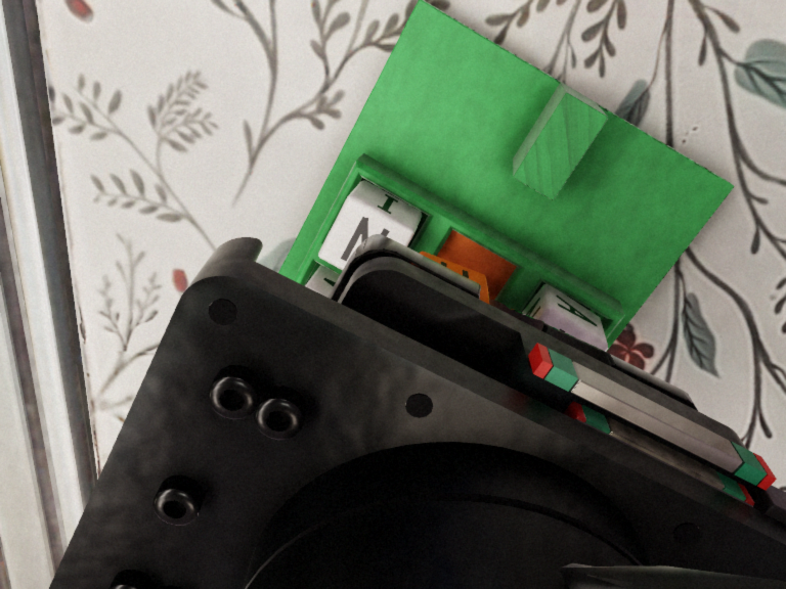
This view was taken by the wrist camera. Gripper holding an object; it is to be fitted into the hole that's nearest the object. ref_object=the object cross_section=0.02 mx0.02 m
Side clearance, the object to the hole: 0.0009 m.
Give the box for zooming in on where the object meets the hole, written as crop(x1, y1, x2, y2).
crop(290, 140, 570, 420)
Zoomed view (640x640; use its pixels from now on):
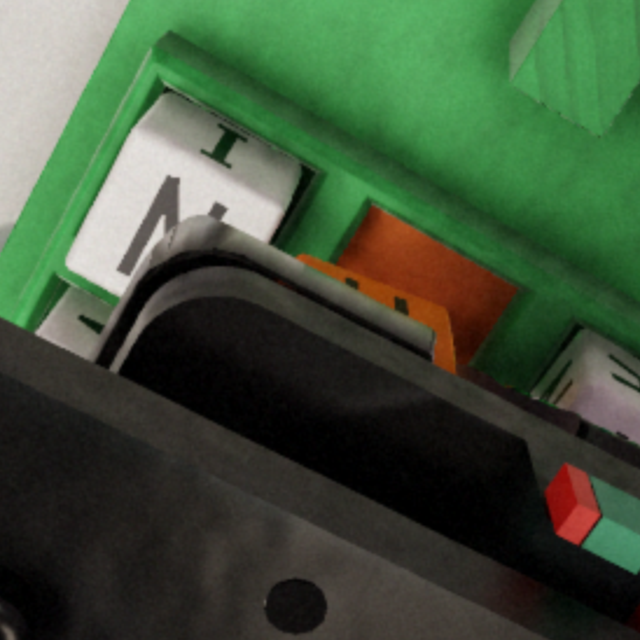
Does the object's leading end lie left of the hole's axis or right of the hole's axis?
left
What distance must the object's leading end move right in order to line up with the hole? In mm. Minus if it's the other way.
6.6
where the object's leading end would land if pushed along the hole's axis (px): [348, 324]
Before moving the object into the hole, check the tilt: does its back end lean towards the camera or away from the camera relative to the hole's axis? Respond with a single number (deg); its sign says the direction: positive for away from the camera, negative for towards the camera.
3.1
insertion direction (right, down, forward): [0.15, -0.37, 0.92]
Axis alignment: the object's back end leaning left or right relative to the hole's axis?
right
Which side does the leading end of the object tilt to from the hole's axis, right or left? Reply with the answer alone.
left
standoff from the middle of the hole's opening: 7.9 mm
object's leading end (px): [342, 347]
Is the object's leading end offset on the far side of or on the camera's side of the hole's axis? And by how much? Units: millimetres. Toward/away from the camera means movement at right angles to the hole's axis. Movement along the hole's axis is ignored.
far side, 1.7 mm
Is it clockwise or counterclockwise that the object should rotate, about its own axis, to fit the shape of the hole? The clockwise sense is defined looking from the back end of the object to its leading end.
clockwise
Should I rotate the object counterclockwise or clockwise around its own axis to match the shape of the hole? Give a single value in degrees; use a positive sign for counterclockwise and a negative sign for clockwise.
-6.7
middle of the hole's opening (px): [402, 322]
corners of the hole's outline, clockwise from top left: [368, 199], [533, 294], [434, 440], [276, 350]
